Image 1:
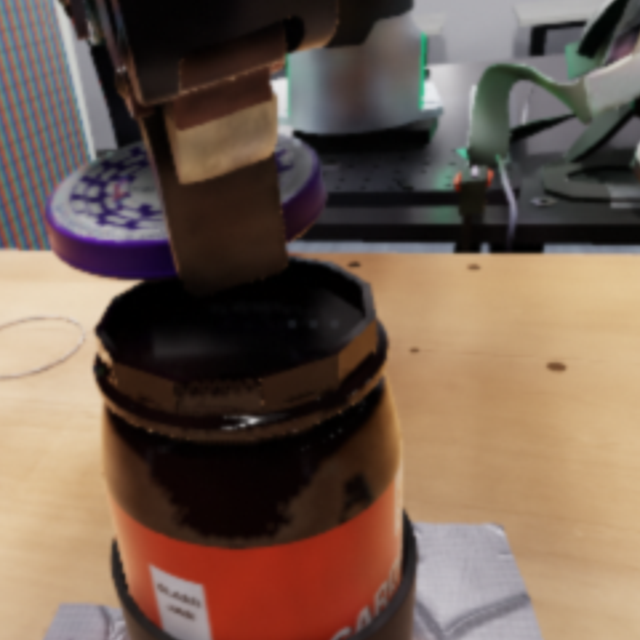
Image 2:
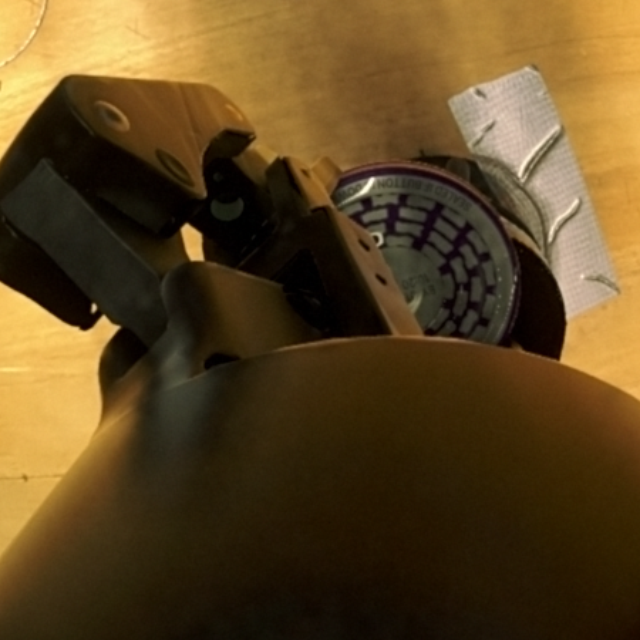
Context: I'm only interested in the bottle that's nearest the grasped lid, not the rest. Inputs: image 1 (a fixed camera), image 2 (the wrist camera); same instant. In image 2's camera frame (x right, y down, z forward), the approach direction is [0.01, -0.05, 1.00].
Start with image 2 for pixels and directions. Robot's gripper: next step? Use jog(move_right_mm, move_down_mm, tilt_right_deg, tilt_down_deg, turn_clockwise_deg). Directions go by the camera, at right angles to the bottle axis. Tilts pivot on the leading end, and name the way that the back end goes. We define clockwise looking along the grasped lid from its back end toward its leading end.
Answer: jog(21.8, 19.1, -2, -6, 0)
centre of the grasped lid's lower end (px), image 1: (185, 210)
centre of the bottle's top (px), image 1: (232, 306)
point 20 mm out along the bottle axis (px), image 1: (222, 217)
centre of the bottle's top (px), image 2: (467, 337)
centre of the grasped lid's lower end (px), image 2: (394, 284)
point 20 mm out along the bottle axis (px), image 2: (475, 357)
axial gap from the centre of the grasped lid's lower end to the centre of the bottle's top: 13.8 mm
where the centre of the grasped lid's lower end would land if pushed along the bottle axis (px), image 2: (394, 275)
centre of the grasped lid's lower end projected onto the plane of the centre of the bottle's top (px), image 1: (193, 263)
